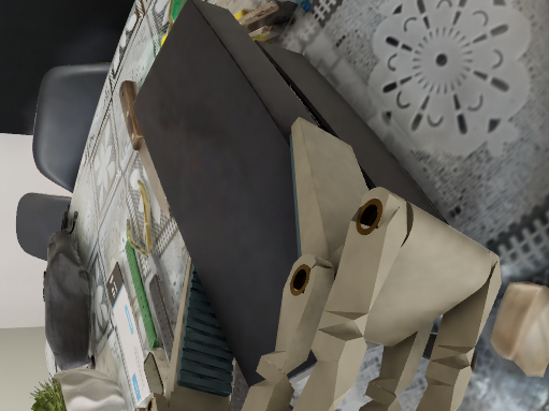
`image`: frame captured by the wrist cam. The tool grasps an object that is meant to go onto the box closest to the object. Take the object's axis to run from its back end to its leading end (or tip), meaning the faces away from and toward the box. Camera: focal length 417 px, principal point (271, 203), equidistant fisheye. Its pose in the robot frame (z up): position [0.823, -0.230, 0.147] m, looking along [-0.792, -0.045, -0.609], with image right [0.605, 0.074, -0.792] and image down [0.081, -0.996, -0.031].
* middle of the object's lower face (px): (258, 173)
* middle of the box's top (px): (288, 177)
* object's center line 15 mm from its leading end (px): (228, 171)
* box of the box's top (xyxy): [208, 36, 439, 364]
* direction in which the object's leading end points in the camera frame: [0.72, 0.00, 0.69]
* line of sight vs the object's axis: 48°
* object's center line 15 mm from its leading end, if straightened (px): (226, 170)
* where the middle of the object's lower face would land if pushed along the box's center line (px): (296, 177)
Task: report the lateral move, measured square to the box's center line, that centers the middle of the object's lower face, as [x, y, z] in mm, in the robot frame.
[-4.6, -0.3, 0.0]
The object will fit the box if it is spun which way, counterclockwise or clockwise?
counterclockwise
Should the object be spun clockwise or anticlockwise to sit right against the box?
anticlockwise
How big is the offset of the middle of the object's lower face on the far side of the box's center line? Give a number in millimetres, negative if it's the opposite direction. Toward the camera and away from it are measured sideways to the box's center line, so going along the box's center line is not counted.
-4.6
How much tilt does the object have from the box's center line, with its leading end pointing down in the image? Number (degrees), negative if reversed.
-1
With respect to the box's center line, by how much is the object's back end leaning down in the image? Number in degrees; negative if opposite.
1
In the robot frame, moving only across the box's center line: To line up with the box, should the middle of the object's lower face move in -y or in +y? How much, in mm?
-y, 0.3 mm
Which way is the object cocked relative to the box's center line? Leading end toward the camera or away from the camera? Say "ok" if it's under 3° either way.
away
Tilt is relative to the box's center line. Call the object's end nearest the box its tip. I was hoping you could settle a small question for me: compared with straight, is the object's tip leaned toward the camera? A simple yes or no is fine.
No
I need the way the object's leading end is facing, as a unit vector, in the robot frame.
[-0.11, 0.02, -0.99]
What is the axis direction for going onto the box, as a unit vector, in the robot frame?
[0.00, 0.00, -1.00]
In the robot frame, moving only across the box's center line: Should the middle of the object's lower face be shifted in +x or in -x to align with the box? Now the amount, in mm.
-x, 4.6 mm
